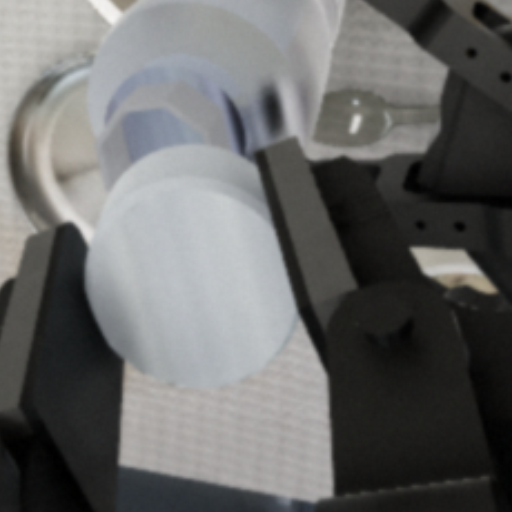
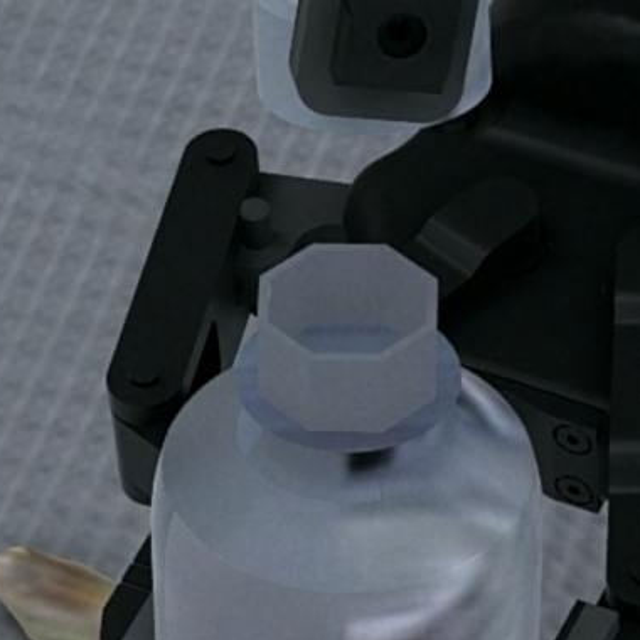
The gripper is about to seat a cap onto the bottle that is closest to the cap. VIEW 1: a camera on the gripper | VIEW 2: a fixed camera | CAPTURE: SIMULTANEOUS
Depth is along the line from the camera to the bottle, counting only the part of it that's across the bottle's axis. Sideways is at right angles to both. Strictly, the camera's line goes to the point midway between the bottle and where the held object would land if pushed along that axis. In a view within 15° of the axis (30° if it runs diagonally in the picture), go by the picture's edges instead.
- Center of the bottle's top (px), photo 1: (155, 162)
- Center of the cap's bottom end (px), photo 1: (196, 239)
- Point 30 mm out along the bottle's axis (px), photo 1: (104, 237)
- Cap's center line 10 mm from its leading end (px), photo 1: (193, 267)
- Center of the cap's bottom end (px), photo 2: (374, 83)
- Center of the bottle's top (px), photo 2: (348, 300)
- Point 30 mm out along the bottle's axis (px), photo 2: (348, 126)
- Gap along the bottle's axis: 26 mm
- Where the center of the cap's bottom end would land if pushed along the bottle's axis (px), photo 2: (373, 235)
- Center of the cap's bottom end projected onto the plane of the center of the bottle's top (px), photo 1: (227, 170)

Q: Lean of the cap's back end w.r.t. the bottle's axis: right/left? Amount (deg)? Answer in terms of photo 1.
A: 7° right

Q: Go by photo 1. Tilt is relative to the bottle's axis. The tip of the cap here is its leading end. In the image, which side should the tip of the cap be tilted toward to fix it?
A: Right

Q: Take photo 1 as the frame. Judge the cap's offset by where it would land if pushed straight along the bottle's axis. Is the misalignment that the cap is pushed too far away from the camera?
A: No

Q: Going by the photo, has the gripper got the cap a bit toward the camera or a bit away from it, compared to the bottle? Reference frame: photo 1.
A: A bit toward the camera, 7 mm.

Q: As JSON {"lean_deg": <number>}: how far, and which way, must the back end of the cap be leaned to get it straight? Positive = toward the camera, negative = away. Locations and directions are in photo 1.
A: {"lean_deg": -11}

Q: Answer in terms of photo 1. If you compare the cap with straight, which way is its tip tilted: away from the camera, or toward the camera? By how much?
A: Away from the camera, 11 degrees

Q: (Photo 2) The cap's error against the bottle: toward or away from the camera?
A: Away

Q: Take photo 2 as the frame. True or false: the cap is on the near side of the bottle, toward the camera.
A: False
